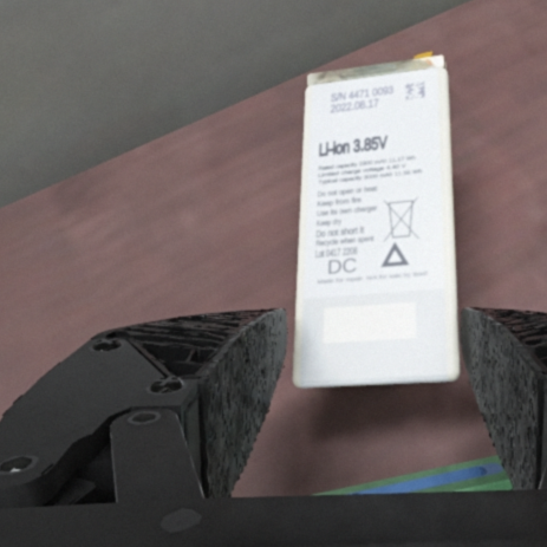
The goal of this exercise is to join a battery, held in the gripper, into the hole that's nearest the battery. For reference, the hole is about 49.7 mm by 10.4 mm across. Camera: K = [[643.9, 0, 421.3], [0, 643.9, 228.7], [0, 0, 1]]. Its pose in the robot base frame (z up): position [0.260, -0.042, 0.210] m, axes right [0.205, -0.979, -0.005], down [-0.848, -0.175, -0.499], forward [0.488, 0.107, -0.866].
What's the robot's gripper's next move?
Swing the battery's back end 10° left and 10° towards the camera, pivoting on its leading end. Turn it 15° counterclockwise, as seen from its back end. Shift the battery 0.5 cm away from the camera. Then slide it straight in.
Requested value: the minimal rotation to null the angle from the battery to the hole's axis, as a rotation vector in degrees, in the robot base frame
[1, -11, 9]
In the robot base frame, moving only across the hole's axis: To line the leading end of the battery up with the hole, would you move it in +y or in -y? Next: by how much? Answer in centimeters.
+y, 0.1 cm
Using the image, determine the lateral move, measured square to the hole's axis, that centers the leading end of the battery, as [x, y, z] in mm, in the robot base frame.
[1.6, 1.1, -4.9]
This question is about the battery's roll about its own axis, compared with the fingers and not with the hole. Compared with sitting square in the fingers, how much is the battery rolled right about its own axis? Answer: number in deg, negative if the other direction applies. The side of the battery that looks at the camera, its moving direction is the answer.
-16
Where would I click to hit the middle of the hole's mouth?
(391,489)
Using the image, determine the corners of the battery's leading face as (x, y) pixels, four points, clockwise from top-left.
(290,387), (458,380), (461,382), (297,389)
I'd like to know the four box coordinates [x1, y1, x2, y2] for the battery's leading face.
[290, 380, 461, 389]
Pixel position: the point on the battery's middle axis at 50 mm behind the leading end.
(375,202)
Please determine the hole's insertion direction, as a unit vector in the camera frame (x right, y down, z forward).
[0.19, 0.97, -0.14]
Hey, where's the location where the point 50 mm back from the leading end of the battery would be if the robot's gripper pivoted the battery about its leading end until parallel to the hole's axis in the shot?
(341,194)
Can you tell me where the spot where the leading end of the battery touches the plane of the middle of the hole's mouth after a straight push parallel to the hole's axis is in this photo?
(393,494)
